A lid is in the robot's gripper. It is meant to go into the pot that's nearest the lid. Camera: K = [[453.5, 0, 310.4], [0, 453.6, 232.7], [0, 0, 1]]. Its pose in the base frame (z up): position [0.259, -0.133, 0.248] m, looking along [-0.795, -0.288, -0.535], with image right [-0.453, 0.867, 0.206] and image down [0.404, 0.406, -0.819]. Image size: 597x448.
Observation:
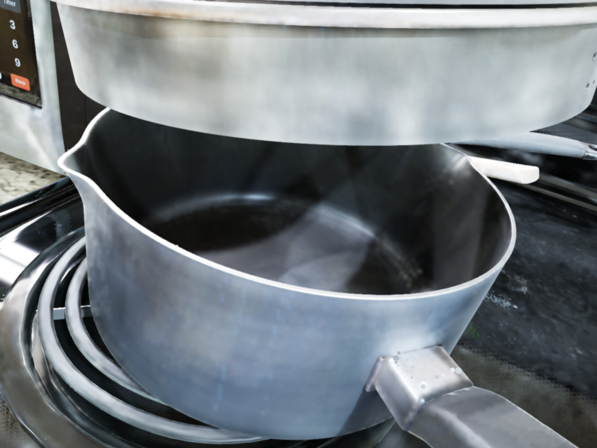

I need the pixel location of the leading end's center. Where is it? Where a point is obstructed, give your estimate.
(330, 63)
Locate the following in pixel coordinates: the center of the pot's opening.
(308, 158)
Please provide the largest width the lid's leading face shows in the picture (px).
515 px
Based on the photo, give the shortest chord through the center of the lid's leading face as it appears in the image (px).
114 px
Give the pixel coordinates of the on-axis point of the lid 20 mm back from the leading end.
(333, 11)
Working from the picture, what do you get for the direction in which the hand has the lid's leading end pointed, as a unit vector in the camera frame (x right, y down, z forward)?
[-0.03, 0.85, 0.52]
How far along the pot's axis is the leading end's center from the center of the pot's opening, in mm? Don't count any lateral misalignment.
48 mm
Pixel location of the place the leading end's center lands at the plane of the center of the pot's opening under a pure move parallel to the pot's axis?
(307, 165)
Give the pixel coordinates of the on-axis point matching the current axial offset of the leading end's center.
(331, 59)
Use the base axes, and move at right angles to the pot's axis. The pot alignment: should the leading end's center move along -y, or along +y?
-y
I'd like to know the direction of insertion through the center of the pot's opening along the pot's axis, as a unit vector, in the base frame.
[0.00, 0.00, -1.00]
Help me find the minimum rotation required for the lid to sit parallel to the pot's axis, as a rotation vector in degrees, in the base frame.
[-10, -3, 0]
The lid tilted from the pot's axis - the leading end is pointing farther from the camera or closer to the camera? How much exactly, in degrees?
Closer, 1°
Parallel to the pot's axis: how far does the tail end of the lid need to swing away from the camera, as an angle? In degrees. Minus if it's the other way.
-1
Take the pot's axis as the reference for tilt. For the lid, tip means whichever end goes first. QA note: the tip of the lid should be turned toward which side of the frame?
Left
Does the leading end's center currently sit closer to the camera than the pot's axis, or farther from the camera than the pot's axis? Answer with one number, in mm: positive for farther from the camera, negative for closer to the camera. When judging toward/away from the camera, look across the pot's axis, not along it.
-9
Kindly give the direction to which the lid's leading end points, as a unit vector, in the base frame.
[-0.05, 0.17, -0.98]
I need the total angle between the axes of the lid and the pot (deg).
10°
